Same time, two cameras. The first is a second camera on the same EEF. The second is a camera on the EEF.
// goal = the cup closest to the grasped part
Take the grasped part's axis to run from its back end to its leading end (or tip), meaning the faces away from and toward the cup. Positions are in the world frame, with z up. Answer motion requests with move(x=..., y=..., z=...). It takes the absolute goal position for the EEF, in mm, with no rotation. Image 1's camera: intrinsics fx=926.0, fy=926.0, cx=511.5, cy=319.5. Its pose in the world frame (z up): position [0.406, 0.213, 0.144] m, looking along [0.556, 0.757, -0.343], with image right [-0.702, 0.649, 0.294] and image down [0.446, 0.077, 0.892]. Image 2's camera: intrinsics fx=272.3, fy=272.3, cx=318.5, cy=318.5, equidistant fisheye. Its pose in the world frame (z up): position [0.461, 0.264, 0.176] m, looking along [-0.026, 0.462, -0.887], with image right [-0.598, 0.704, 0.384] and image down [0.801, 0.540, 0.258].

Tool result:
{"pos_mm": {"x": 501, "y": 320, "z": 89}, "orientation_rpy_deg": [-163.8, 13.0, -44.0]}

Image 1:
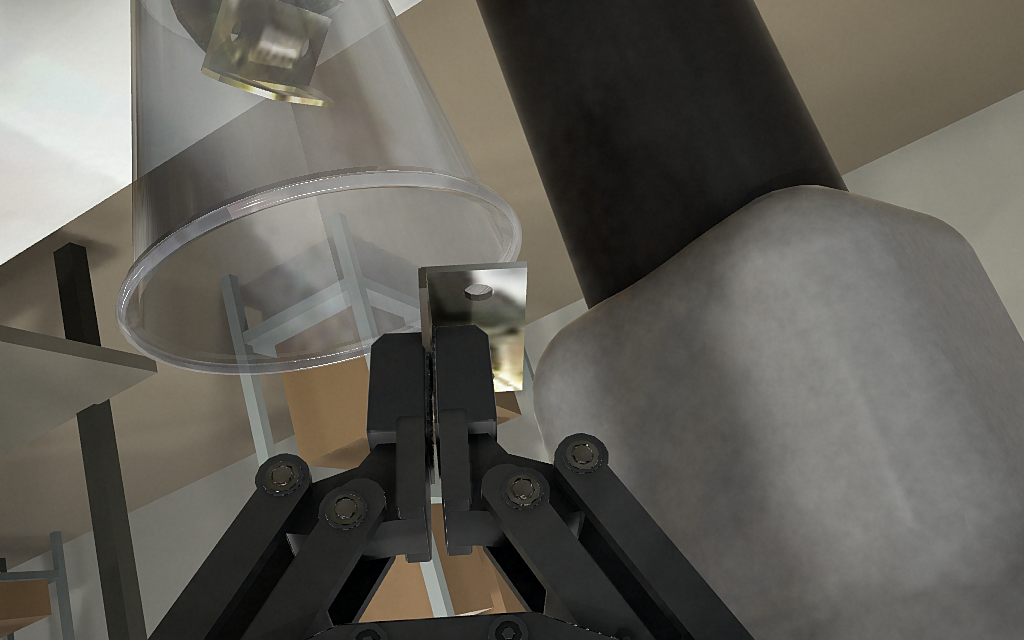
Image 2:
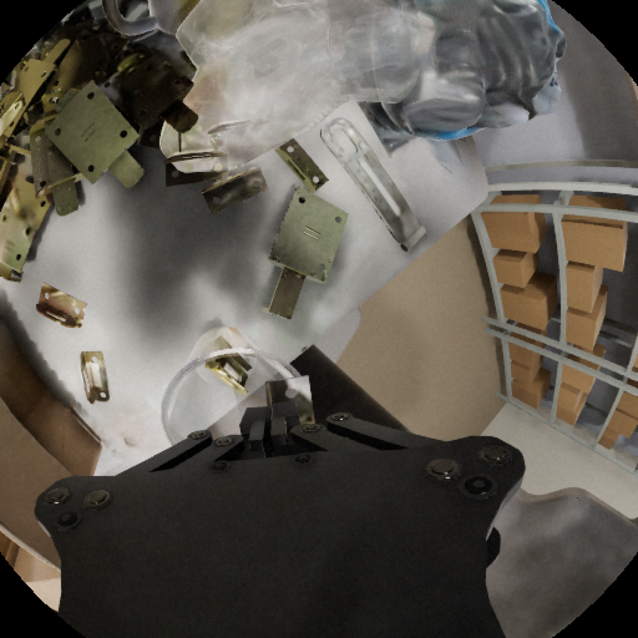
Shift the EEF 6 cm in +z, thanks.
move(x=501, y=320, z=149)
